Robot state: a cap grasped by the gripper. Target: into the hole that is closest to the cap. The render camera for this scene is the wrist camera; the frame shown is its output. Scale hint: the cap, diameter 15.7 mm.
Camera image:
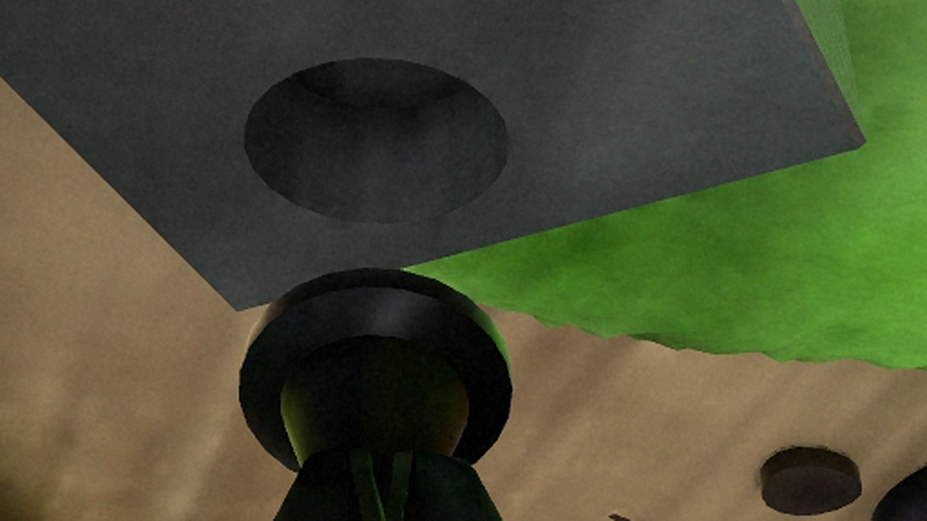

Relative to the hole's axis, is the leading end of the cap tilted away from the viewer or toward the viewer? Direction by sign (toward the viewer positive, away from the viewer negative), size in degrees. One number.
-17
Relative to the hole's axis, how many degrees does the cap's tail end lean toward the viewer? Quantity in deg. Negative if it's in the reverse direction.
17
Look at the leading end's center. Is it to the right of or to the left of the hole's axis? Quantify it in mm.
Right, 0.6 mm
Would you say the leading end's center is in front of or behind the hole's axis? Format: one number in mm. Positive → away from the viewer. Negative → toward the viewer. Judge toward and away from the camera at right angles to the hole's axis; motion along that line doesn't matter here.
-0.7
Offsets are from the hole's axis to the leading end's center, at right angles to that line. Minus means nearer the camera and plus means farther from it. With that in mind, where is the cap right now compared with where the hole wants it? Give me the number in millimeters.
-0.7 mm
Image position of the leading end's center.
(375, 363)
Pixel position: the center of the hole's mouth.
(375, 145)
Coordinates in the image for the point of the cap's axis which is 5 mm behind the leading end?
(374, 422)
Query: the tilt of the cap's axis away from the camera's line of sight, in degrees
41 degrees
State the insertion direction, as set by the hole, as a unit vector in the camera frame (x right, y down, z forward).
[0.05, -0.74, 0.67]
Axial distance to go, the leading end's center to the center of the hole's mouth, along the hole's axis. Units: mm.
16.9 mm
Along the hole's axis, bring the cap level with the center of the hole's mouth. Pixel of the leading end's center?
(384, 138)
